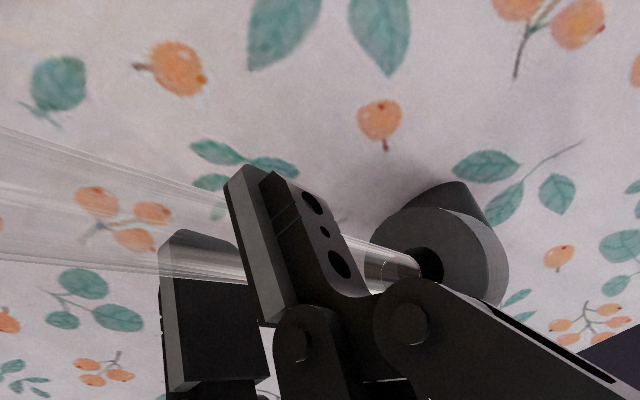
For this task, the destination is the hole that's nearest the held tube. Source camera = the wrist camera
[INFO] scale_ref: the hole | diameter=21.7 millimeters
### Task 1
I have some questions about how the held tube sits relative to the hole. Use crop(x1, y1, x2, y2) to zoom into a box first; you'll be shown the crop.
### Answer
crop(320, 190, 480, 350)
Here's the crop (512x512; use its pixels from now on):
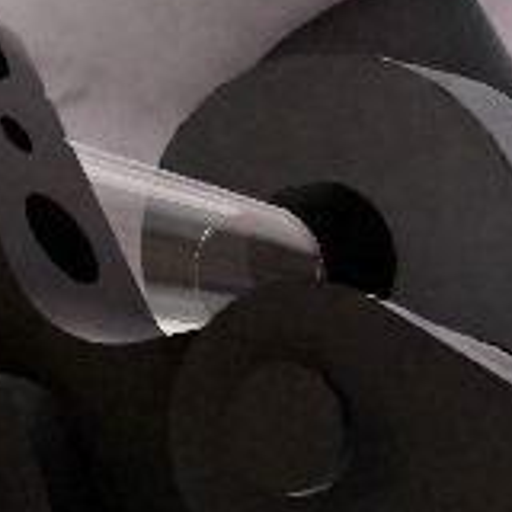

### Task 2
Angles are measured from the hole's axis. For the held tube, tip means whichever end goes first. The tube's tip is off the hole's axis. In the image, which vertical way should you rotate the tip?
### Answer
Up

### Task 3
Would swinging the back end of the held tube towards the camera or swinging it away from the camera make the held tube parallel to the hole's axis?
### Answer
Away

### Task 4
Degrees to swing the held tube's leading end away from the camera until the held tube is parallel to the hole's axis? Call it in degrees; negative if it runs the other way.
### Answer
-2.3

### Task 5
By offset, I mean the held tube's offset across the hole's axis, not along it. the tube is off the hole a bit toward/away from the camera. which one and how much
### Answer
away, 5.6 mm
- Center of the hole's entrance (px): (318, 257)
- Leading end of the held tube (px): (256, 276)
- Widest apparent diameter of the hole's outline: 161 px
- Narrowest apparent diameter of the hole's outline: 146 px
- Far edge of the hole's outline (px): (247, 266)
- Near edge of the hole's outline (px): (394, 249)
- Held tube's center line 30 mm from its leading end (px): (147, 253)
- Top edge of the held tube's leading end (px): (249, 204)
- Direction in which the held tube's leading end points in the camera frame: [0.58, 0.24, 0.78]
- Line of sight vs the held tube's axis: 24.9°
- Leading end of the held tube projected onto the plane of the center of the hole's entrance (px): (282, 273)
